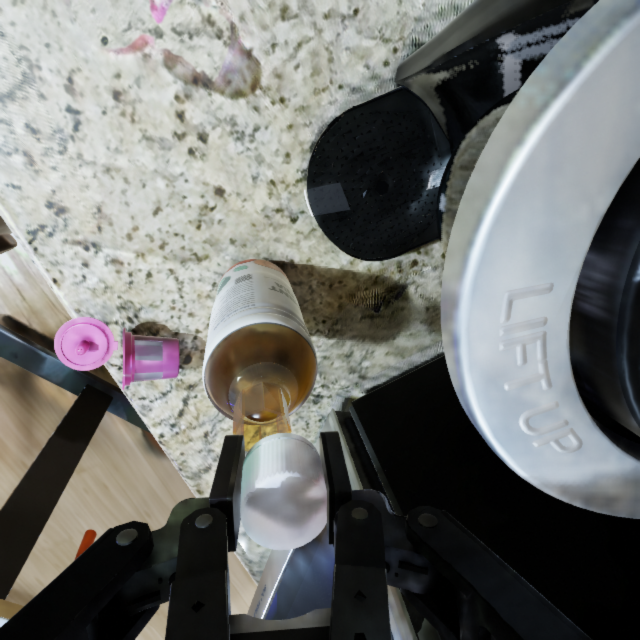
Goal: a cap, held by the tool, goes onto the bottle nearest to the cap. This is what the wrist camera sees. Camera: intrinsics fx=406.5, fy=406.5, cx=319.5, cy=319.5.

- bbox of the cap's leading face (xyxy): [242, 432, 320, 502]
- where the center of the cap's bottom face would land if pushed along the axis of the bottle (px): (276, 426)

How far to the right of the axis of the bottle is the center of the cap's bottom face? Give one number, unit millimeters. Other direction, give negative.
6.4

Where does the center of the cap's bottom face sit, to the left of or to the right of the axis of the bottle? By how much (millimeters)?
6.4 mm right
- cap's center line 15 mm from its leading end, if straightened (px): (286, 498)

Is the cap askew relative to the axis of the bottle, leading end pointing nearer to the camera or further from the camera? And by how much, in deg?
7° further

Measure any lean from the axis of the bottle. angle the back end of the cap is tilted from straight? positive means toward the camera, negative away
+7°
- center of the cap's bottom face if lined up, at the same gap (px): (265, 474)
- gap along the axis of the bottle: 26.4 mm

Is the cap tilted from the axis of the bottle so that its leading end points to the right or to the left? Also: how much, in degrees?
1° right
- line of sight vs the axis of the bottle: 37°
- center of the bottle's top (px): (262, 432)

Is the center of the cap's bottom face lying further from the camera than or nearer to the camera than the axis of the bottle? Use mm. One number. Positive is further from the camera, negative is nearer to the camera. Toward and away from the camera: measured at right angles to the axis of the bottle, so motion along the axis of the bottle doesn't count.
-1.8
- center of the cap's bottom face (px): (282, 468)
